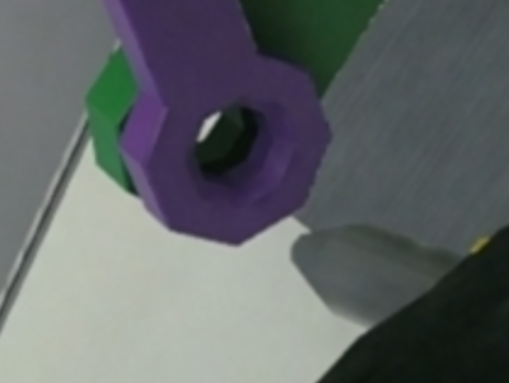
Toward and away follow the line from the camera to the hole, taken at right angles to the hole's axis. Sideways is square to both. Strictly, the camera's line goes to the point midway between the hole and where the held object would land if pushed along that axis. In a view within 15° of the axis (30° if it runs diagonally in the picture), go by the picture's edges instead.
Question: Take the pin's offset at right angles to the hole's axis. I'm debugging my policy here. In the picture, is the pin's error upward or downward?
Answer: Downward
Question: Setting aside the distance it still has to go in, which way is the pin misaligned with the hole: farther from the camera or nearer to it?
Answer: Nearer
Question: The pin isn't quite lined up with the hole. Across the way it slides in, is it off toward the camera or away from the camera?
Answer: toward
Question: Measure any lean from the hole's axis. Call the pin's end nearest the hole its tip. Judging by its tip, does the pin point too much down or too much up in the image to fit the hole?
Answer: down
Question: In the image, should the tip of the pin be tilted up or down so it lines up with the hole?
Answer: up
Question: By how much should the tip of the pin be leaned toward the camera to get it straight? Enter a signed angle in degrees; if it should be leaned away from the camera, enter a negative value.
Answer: -4°
